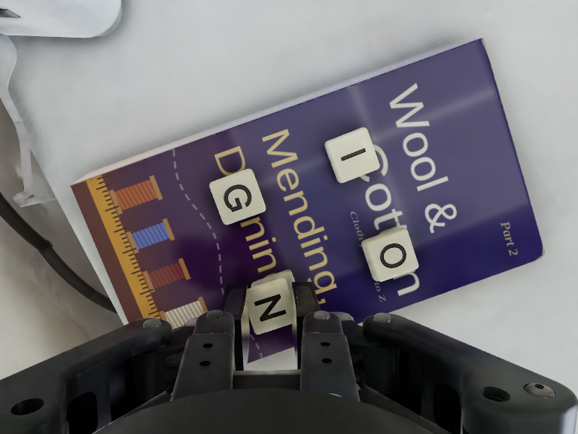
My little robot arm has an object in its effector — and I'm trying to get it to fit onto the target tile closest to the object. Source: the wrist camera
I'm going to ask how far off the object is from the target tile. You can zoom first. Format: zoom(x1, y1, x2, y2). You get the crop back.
zoom(240, 230, 370, 360)
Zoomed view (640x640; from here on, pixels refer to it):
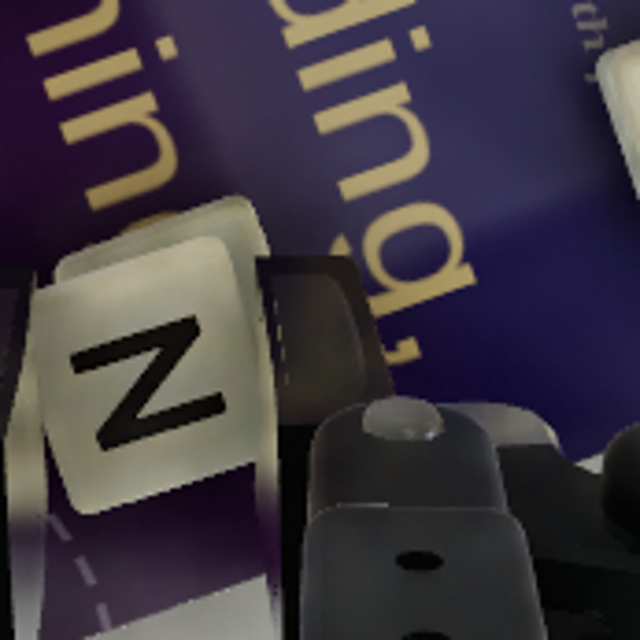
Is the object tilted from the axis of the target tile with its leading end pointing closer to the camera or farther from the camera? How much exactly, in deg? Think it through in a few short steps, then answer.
If it were straight, the object would be seen about 19° from end-on
It's seen about 19° from end-on
Its rear end leans 19 - 19 = 0°
Answer: 0°
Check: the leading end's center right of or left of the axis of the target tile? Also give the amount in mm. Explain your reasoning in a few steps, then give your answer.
Leading end at (148, 366), target tile at (185, 334)
Gap along the axis ≈ 10.0 mm
Pushed straight on, it lands at (148, 330)
Its miss has a component of 36.5 px left
Scale that way ≈ 11.08 px/mm
Offset = 36.5 / 11.08 = 3.3 mm
Answer: 3.3 mm left
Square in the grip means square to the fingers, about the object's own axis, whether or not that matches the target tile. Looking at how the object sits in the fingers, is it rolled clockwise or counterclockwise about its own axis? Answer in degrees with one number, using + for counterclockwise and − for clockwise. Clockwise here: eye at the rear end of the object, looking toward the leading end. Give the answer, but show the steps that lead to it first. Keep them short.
Across its leading end, its midline runs from (41, 401) to (255, 332)
Square in the fingers, that would run from (35, 369) to (260, 364)
So it's rolled about 18° counterclockwise
Answer: 18
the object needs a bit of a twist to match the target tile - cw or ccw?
ccw
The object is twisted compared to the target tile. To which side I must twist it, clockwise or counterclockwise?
Counterclockwise
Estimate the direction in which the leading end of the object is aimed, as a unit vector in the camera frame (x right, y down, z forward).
[-0.04, -0.14, 0.99]
